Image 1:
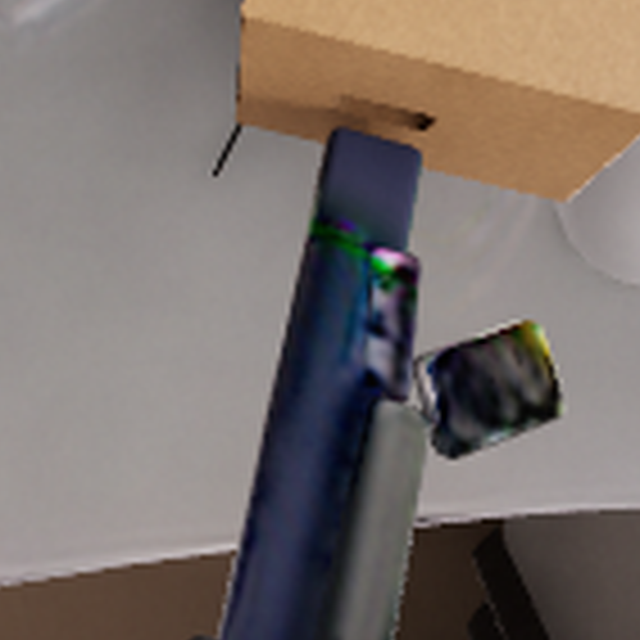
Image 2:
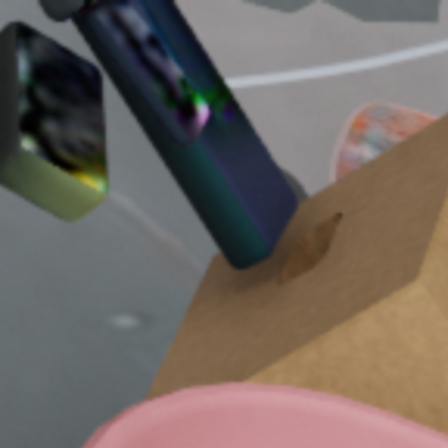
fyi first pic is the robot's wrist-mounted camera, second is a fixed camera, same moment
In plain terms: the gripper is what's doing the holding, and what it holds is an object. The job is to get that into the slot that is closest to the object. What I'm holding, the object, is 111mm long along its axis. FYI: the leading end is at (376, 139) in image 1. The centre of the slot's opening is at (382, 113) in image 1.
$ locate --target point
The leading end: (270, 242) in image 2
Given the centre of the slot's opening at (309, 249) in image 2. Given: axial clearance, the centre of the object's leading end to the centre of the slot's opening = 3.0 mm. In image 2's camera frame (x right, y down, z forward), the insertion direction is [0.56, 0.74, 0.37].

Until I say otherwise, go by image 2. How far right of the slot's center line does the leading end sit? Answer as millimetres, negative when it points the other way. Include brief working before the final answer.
Leading end at (270, 242), slot at (309, 249)
Gap along the axis ≈ 3.0 mm
Pushed straight in, it lands at (286, 264)
Its miss has a component of 27.7 px left
Scale that way ≈ 9.07 px/mm
Offset = 27.7 / 9.07 = 3.1 mm
So: -3.1
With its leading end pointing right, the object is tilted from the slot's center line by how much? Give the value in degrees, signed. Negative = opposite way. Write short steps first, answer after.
Leading end at (270, 242)
20 mm back along its center line: (174, 88)
If it were straight, that would be at (166, 93)
The difference has a component of 9.2 px right
At about 9.26 px/mm, that's 9.2 / 9.26 = 1.0 mm
Its tail end leans asin(1.0 / 20) = 3° that way, so its leading end points left
So: -3
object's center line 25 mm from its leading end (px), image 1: (340, 314)
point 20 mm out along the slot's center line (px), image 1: (353, 250)
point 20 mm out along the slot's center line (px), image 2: (205, 100)
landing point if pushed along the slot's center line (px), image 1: (380, 121)
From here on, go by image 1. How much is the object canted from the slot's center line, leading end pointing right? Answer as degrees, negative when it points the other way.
0
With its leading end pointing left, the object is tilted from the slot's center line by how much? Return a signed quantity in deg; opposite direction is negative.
0
